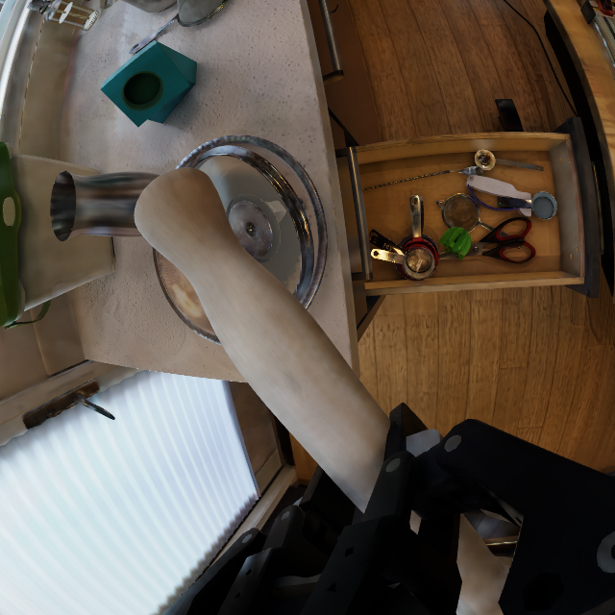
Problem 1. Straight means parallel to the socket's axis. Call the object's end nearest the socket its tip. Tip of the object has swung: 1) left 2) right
1

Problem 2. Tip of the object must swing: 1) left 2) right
2

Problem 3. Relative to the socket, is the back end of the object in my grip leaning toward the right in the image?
Yes

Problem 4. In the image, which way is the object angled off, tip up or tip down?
Tip up

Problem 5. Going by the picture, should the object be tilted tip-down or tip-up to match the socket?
tip-down

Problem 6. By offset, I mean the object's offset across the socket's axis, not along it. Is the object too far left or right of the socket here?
right

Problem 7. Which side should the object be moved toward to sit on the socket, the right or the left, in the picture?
left

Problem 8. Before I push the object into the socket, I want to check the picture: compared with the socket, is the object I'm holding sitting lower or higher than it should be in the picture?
lower
